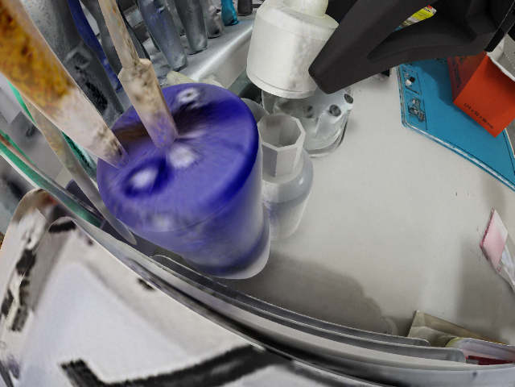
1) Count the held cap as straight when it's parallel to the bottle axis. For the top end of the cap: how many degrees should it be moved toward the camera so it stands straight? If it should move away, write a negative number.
+4.6°

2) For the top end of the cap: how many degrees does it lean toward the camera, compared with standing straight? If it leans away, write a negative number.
-4.6°

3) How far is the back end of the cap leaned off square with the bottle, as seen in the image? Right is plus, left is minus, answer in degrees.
11.6°

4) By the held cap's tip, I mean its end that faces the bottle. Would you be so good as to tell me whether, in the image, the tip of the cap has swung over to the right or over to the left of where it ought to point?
It has swung 11.6° over to the left.

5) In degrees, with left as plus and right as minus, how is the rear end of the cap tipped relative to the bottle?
-11.6°

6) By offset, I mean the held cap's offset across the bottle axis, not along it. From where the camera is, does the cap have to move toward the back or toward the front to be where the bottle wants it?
front

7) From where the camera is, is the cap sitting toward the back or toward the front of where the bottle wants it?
back

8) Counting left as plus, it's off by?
0.8 mm

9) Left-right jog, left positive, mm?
-0.8 mm
